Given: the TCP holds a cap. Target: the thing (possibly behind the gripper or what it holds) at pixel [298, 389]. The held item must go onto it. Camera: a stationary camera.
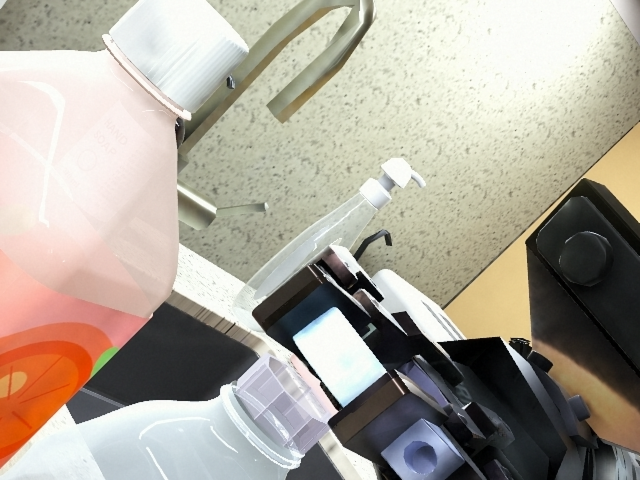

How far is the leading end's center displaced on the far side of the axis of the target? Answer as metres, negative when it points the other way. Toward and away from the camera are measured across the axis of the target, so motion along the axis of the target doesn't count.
-0.004

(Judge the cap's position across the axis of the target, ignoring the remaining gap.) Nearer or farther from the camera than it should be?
nearer

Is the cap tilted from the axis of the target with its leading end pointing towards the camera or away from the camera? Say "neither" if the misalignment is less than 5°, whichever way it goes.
Towards

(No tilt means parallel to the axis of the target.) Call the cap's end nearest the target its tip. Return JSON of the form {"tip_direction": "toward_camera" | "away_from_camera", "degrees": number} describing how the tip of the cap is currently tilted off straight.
{"tip_direction": "toward_camera", "degrees": 10}

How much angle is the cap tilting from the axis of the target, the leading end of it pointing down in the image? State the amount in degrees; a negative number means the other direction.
-6

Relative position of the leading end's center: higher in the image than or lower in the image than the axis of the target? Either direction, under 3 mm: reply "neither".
Lower
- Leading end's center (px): [329, 386]
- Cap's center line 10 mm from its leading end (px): [359, 363]
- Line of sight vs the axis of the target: 77°
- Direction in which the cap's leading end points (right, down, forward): [-0.79, 0.61, -0.02]
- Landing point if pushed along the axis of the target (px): [309, 405]
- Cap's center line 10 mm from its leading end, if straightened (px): [356, 360]
